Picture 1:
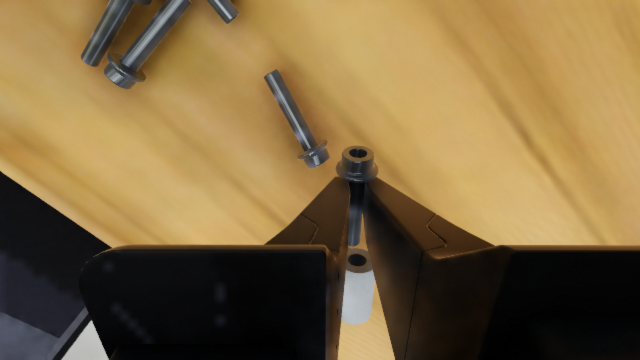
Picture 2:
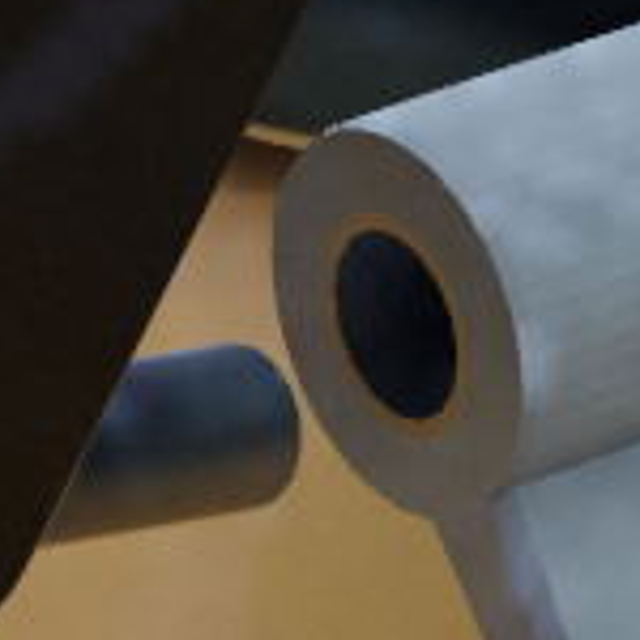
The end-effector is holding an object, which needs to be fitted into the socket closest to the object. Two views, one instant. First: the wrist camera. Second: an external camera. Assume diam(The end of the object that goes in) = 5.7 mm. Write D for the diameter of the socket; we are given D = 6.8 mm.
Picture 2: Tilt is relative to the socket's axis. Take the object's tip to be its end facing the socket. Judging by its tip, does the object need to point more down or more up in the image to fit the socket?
up

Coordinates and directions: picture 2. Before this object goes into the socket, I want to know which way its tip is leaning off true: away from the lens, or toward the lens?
Away from the lens

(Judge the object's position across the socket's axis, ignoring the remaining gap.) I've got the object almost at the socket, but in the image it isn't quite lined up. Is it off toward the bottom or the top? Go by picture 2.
bottom

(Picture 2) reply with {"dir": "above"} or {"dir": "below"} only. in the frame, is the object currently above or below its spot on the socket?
{"dir": "below"}

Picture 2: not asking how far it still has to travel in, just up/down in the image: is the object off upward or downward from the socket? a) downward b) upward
a

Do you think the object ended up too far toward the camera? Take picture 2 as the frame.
Yes

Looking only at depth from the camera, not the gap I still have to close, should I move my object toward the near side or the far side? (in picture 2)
Toward the far side.
